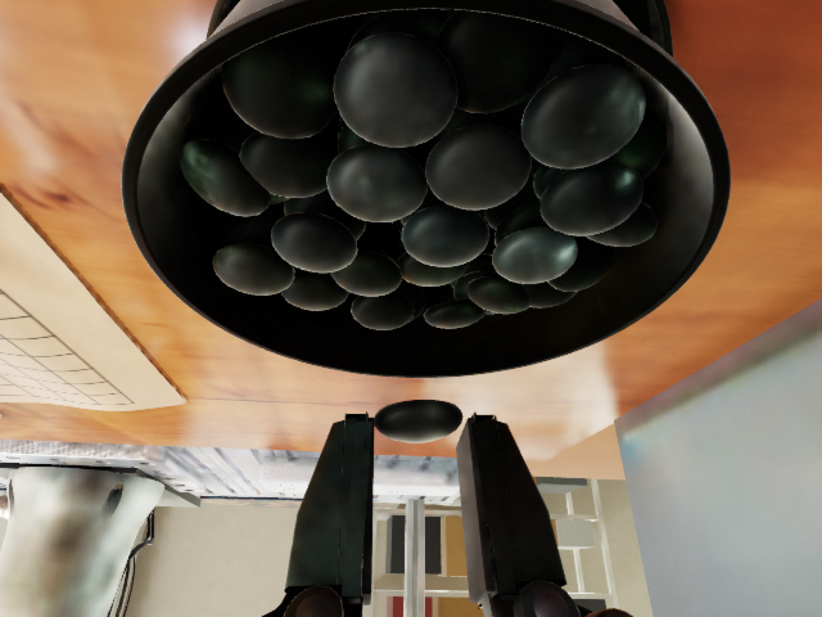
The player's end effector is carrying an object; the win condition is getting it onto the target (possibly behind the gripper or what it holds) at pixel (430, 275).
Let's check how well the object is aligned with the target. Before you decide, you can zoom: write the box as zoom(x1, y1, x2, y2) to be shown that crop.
zoom(270, 230, 540, 500)
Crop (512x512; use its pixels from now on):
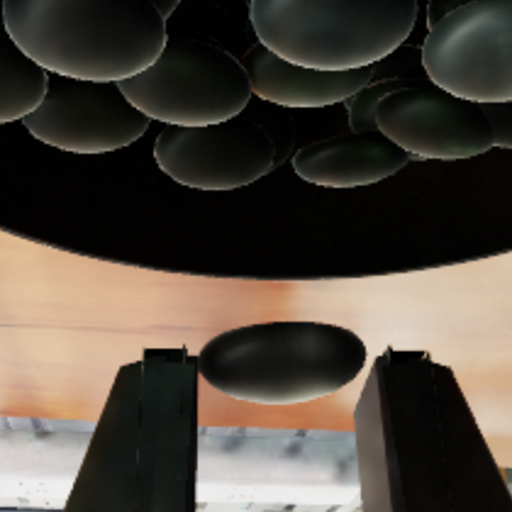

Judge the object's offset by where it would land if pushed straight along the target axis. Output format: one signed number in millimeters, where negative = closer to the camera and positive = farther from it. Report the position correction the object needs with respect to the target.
2.1

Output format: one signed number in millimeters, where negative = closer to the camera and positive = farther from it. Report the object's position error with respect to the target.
-2.1

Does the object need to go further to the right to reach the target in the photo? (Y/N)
Y

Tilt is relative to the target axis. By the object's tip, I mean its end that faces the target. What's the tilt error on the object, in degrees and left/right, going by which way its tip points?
4° left

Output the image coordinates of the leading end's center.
(281, 344)

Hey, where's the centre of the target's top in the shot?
(304, 86)

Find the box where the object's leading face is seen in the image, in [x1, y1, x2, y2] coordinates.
[197, 316, 364, 368]

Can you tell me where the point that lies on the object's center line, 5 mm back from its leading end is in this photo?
(283, 384)

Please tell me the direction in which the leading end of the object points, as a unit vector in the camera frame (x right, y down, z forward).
[-0.05, -0.87, 0.50]

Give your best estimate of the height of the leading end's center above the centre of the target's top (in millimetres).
40.4 mm

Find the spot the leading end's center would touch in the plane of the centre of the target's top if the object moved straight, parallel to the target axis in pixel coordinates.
(283, 78)
